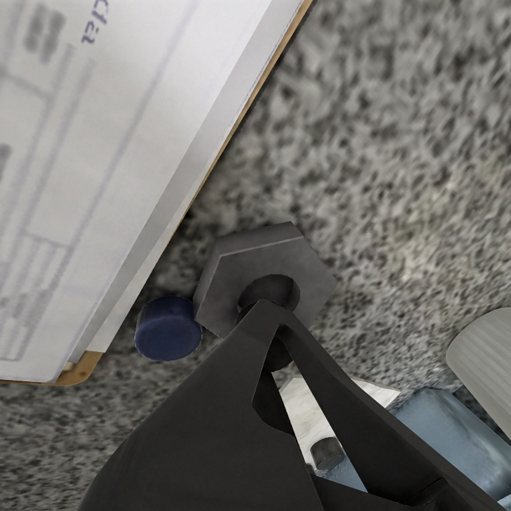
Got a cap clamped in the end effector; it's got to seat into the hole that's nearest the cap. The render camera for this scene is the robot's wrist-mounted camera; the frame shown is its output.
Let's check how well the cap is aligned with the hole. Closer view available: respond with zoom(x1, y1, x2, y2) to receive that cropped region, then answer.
zoom(180, 250, 310, 380)
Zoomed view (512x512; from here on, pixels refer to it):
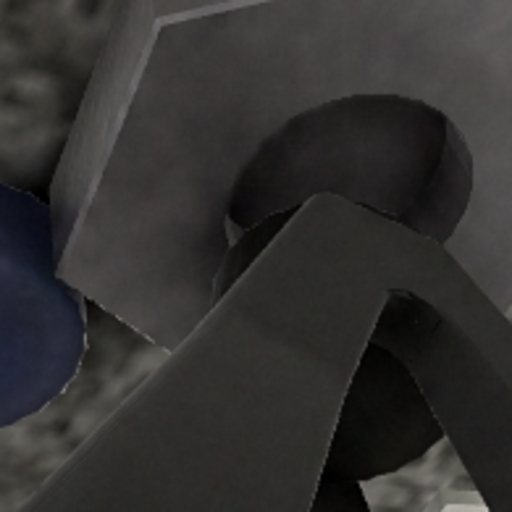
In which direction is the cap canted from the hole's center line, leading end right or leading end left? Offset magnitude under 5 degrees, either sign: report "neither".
right
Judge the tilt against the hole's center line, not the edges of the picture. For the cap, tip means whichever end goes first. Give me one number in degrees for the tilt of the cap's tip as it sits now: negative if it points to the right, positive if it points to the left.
-10.8°
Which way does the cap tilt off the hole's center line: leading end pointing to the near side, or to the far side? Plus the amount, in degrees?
far side, 11.4 degrees
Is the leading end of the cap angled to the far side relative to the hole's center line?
yes
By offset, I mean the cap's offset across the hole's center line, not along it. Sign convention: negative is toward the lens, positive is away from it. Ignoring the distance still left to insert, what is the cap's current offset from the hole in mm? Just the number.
8
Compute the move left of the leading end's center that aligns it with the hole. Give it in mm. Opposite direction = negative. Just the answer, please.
-6
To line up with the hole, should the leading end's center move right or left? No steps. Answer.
right
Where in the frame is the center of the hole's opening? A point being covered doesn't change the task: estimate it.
[352, 202]
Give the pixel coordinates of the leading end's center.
[330, 298]
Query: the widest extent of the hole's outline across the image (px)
260 px
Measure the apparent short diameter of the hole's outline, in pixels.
192 px
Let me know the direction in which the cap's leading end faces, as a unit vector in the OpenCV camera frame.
[0.00, -0.41, 0.91]
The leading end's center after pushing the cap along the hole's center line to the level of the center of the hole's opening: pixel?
[321, 273]
